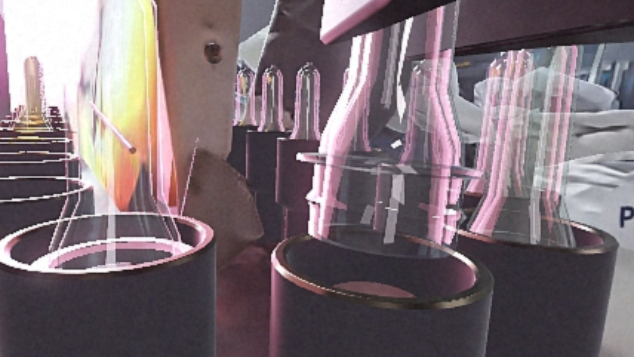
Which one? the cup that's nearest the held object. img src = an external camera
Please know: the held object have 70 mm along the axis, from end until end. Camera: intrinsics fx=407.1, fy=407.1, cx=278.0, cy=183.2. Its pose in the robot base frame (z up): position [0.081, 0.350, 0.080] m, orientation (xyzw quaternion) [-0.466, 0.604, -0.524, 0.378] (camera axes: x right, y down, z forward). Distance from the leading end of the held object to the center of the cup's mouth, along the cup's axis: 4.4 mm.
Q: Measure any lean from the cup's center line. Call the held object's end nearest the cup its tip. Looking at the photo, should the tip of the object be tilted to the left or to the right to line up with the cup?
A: To the right.
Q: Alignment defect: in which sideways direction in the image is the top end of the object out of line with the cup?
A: Right
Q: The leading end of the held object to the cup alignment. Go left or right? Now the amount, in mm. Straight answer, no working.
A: 0.1 mm left
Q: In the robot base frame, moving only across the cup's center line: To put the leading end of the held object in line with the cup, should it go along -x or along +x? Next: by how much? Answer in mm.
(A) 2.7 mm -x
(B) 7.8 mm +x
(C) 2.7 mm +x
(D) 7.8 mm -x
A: C
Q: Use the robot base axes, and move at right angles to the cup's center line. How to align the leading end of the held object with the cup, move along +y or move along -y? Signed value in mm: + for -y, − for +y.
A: +1.5
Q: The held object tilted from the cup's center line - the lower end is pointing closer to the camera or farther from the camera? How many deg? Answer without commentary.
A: 5 degrees closer
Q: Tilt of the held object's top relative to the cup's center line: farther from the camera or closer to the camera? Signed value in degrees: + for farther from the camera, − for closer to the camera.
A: +5
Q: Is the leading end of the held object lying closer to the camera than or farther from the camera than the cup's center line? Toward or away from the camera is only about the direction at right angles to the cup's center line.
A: closer
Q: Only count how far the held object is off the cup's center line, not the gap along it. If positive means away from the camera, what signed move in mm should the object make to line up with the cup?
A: +3.1 mm
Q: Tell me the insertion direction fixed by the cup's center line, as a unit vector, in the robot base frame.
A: [0.00, 0.00, -1.00]
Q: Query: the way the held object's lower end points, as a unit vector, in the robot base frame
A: [-0.05, 0.08, -1.00]
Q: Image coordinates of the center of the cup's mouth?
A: (376, 256)
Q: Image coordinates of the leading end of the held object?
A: (378, 238)
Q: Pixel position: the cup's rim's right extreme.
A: (476, 267)
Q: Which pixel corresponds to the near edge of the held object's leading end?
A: (377, 255)
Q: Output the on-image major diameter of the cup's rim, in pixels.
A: 193
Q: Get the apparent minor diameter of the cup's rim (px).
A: 61
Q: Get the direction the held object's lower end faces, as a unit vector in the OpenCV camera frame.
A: [-0.09, 0.99, 0.09]
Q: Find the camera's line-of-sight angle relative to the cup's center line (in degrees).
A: 71
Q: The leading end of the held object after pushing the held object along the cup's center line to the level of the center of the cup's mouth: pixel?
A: (376, 262)
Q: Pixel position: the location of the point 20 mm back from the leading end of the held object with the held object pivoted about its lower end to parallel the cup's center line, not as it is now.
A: (387, 124)
